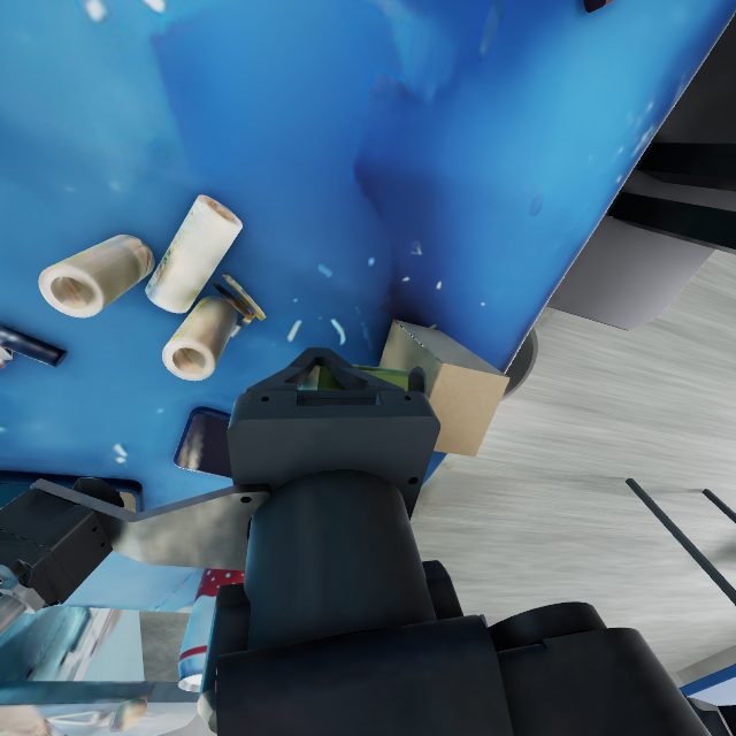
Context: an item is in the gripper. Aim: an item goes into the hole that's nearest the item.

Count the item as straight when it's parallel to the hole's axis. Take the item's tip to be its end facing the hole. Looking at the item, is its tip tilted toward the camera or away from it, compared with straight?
toward
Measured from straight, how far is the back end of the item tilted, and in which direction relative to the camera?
13°, away from the camera
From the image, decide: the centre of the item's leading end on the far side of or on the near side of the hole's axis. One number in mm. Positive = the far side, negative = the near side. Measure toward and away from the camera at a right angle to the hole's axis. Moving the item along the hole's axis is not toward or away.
6.9
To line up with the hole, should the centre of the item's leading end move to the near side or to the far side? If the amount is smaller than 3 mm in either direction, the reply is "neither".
near side
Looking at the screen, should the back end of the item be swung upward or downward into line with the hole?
upward
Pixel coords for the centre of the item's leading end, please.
(403, 391)
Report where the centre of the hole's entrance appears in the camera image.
(413, 393)
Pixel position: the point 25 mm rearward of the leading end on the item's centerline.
(362, 387)
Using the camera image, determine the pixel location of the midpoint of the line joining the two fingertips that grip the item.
(317, 369)
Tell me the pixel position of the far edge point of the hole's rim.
(404, 391)
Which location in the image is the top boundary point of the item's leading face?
(405, 370)
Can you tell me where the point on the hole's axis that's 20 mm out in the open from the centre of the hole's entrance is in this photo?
(381, 387)
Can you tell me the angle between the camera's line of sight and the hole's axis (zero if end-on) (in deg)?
66
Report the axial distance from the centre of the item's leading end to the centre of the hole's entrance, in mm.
3.1
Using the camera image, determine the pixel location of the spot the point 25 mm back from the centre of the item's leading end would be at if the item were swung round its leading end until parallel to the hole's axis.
(364, 384)
